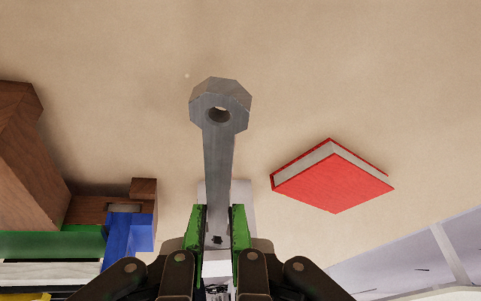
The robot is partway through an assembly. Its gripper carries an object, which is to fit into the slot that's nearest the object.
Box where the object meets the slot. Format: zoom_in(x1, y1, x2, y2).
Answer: zoom_in(150, 190, 260, 300)
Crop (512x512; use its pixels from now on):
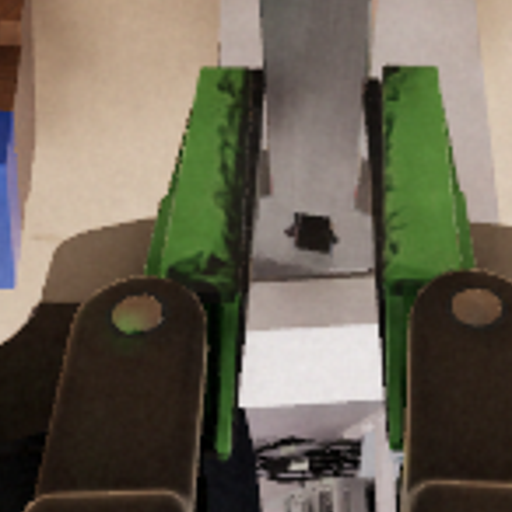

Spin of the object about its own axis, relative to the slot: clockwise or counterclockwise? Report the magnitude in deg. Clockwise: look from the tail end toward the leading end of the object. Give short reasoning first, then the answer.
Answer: Across its leading end, its midline runs from [270, 234] to [361, 248]
Matched to the slot, that would run from [269, 243] to [361, 239]
So it's rolled about 12° clockwise
=> Clockwise, 12 deg

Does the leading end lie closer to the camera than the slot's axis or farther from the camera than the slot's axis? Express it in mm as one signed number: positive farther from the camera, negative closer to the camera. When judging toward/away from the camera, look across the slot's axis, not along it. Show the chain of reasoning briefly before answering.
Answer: Leading end at [316, 241], slot at [309, 249]
Gap along the axis ≈ 22.9 mm
Pushed straight in, it lands at [316, 283]
Its miss has a component of 34.5 px closer to the camera
Scale that way ≈ 5.59 px/mm
Offset = 34.5 / 5.59 = 6.2 mm
=> -6.2

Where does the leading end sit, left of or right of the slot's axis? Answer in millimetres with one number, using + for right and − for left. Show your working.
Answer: Leading end at [316, 241], slot at [309, 249]
Gap along the axis ≈ 22.9 mm
Pushed straight in, it lands at [316, 283]
Its miss has a component of 6.9 px right
Scale that way ≈ 5.59 px/mm
Offset = 6.9 / 5.59 = 1.2 mm
=> 1.2

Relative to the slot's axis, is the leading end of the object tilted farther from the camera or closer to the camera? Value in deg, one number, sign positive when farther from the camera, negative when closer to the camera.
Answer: 1

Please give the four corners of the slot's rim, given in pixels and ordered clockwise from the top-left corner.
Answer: [245, 228], [370, 222], [373, 270], [245, 277]

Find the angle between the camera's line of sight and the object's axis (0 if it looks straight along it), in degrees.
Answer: 17 deg

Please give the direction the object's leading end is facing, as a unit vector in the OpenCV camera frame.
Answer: [-0.07, 0.59, 0.81]
